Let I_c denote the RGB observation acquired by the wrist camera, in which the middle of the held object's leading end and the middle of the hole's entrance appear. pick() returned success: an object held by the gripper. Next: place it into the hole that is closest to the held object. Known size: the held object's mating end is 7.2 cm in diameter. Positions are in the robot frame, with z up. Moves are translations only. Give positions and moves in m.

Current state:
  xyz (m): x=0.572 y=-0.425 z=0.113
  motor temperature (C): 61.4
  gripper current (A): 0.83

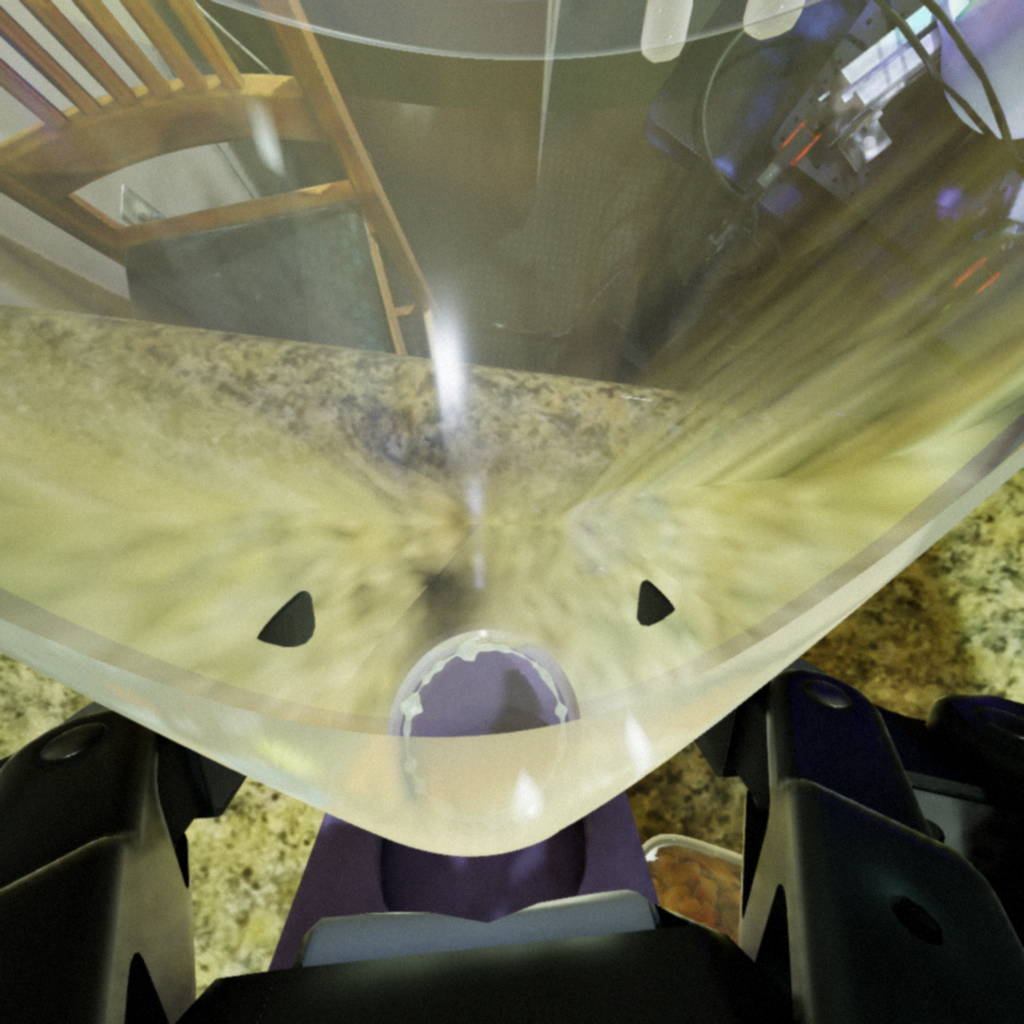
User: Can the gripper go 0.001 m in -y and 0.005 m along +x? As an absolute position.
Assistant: x=0.577 y=-0.426 z=0.113
